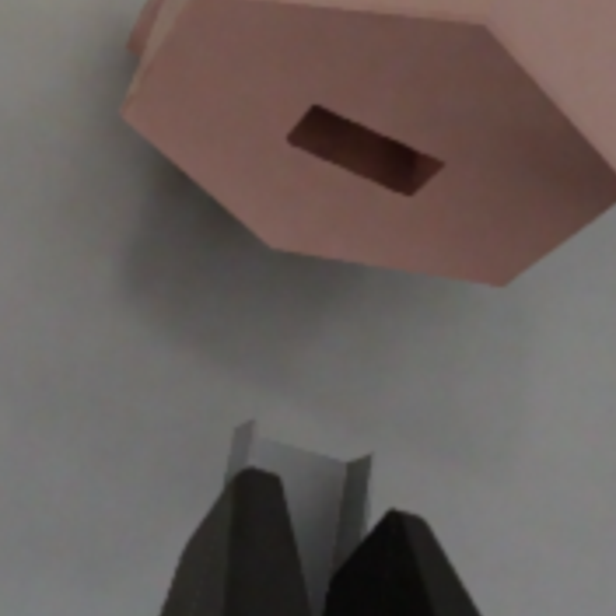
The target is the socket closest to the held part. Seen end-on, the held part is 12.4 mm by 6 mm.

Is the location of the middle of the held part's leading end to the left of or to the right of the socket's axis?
right
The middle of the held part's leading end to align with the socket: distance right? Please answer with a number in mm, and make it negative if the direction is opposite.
-2.3
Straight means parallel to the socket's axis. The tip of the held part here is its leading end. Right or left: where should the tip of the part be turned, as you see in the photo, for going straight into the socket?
right
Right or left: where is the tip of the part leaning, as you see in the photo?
left
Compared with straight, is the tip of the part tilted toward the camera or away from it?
The tip is tilted 7.0° toward the camera.
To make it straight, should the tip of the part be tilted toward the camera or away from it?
The tip should be tilted 7.0° away from the camera.
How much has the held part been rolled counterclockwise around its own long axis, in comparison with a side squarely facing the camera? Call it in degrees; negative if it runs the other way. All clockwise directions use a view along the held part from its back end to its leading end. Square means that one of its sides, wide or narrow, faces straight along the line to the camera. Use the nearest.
-21.3
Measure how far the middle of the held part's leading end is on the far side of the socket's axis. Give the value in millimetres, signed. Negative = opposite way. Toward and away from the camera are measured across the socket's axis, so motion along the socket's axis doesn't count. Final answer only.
-5.3
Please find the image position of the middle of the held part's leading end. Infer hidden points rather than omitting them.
(304, 442)
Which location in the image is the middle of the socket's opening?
(363, 152)
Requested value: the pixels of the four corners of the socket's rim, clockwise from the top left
(313, 103), (446, 163), (410, 198), (282, 141)
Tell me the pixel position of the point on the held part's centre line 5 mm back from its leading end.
(295, 495)
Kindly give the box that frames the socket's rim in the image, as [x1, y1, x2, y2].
[282, 103, 446, 198]
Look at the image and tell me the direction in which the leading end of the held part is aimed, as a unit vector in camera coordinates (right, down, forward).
[0.20, -0.89, 0.42]
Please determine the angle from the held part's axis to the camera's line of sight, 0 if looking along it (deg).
75.4°
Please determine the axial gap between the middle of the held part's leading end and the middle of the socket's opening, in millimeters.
35.7 mm
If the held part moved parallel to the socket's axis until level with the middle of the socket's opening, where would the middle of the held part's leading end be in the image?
(391, 132)
